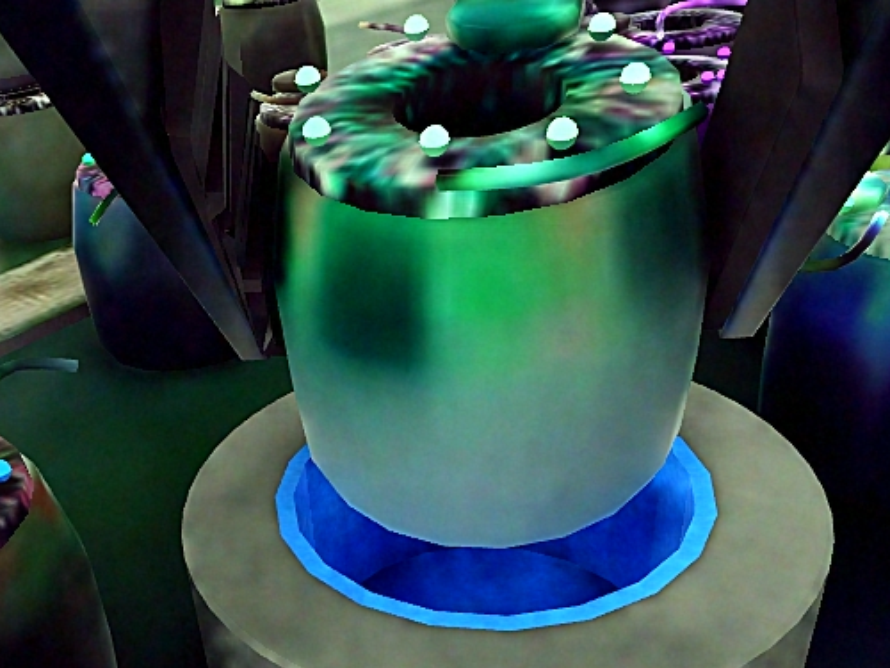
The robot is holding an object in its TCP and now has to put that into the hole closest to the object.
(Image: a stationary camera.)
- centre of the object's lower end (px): [485, 426]
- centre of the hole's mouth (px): [486, 485]
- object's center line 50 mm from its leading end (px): [477, 67]
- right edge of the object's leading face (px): [670, 421]
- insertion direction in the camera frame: [0.12, 0.81, 0.58]
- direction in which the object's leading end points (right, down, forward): [0.17, 0.71, 0.68]
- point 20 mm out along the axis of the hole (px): [487, 355]
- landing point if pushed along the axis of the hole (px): [485, 454]
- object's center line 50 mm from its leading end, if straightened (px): [487, 45]
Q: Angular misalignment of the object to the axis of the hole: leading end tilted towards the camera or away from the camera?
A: away
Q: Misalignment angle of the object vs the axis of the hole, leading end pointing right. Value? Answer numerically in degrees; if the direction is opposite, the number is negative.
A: +1
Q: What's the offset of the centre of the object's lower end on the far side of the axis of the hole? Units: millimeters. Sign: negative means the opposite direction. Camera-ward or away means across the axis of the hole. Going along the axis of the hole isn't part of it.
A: +8
